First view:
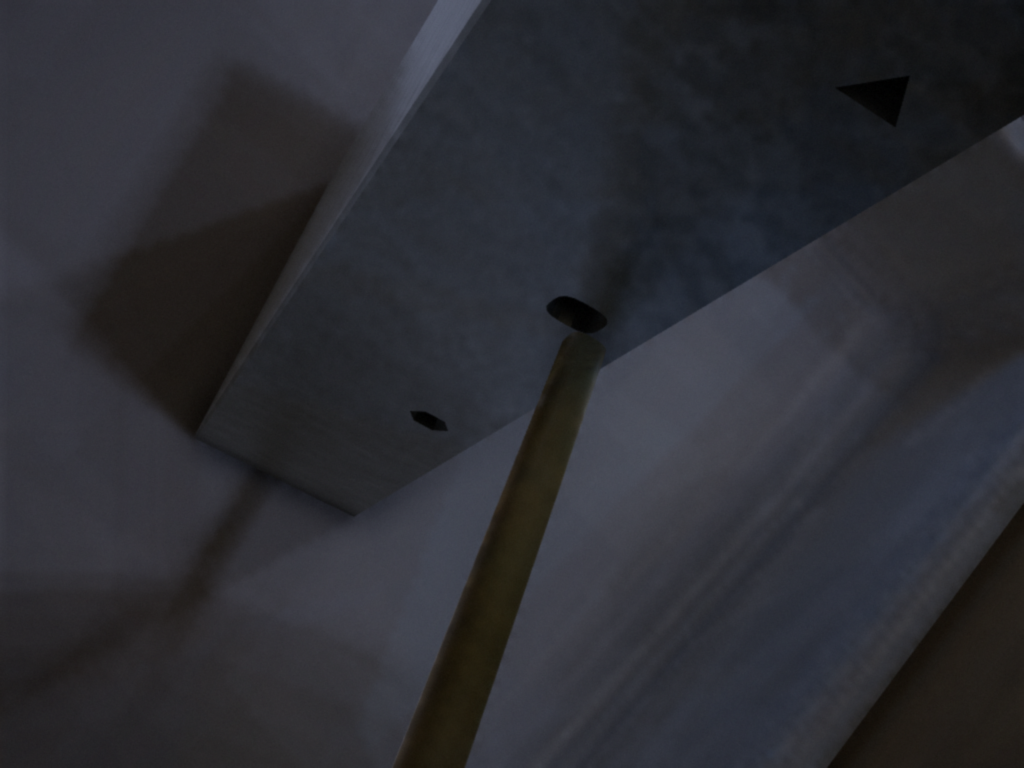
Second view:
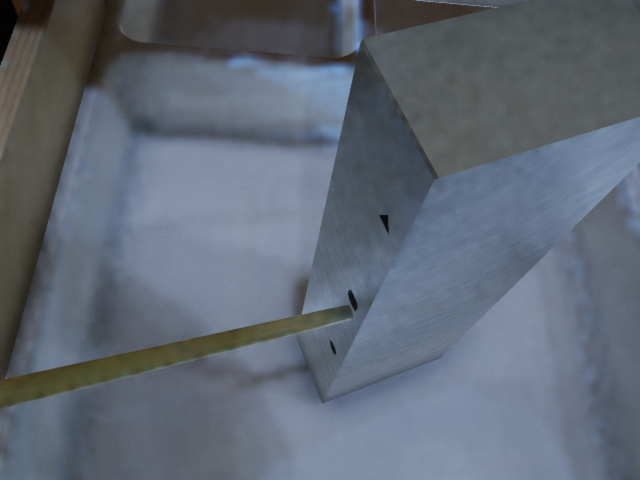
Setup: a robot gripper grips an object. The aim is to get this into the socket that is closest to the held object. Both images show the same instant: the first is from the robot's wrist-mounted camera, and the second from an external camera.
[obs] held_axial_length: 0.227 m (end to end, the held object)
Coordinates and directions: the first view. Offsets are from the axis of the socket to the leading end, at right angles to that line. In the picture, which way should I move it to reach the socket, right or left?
left

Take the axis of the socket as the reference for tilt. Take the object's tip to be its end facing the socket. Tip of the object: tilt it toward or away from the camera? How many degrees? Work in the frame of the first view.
Toward, 12°

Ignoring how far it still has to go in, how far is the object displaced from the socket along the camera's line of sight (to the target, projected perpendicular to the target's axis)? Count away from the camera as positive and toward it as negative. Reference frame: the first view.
+2 mm

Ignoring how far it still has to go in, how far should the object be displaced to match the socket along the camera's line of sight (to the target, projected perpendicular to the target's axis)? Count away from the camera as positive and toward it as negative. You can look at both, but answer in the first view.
-2 mm

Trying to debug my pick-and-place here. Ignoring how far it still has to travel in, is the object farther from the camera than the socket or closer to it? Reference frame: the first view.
Farther
